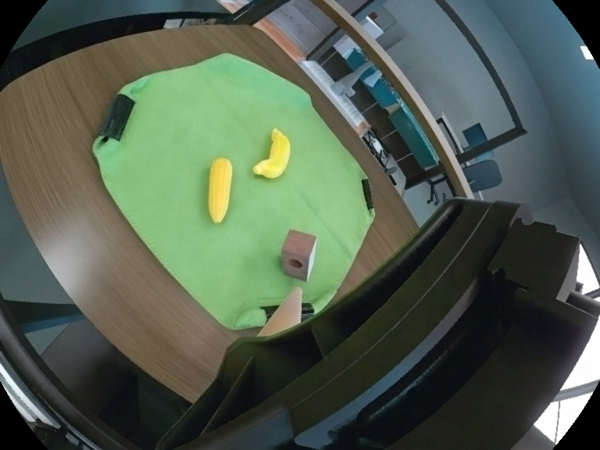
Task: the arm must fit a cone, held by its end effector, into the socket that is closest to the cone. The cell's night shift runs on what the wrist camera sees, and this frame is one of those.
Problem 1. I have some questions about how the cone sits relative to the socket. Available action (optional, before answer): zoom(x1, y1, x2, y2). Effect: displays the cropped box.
zoom(250, 230, 380, 360)
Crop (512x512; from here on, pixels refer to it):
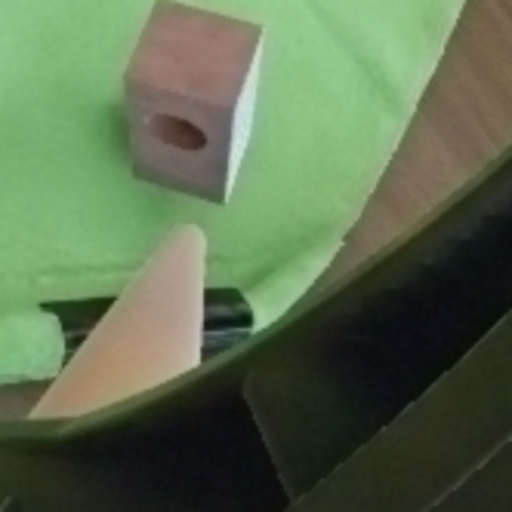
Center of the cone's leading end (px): [191, 227]
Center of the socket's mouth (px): [176, 132]
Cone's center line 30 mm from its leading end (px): [136, 372]
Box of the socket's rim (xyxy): [145, 114, 207, 149]
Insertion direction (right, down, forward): [0.31, -0.75, 0.58]
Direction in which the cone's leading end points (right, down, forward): [0.27, -0.55, 0.79]
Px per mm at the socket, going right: 5.3
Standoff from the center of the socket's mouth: 21.3 mm
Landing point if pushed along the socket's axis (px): [228, 124]
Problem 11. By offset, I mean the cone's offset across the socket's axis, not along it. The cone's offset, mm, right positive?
8.5 mm
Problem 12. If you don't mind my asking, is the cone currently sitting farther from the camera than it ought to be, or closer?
closer
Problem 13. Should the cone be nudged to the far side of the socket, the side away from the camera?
Yes
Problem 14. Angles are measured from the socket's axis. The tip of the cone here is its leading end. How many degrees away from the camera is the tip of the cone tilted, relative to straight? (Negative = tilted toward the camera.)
17°
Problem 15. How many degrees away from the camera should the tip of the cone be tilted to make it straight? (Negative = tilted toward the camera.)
-17°
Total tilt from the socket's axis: 17°
